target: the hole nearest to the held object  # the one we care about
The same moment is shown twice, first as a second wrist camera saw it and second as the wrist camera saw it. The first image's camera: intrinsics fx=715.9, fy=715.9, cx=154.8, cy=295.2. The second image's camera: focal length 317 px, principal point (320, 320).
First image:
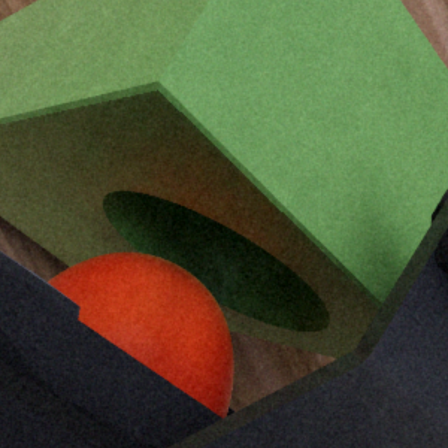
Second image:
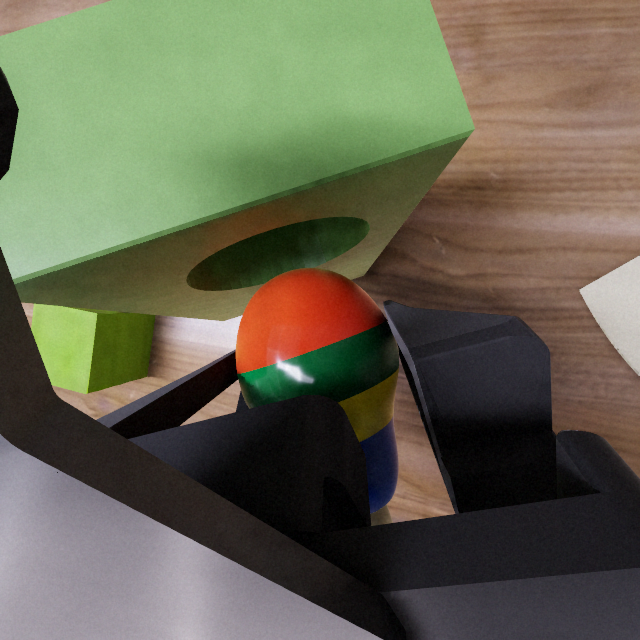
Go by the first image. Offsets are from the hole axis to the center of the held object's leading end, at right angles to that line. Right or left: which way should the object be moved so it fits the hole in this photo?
right

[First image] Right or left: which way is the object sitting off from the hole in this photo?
left

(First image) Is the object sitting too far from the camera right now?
Yes

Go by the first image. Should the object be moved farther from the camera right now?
No
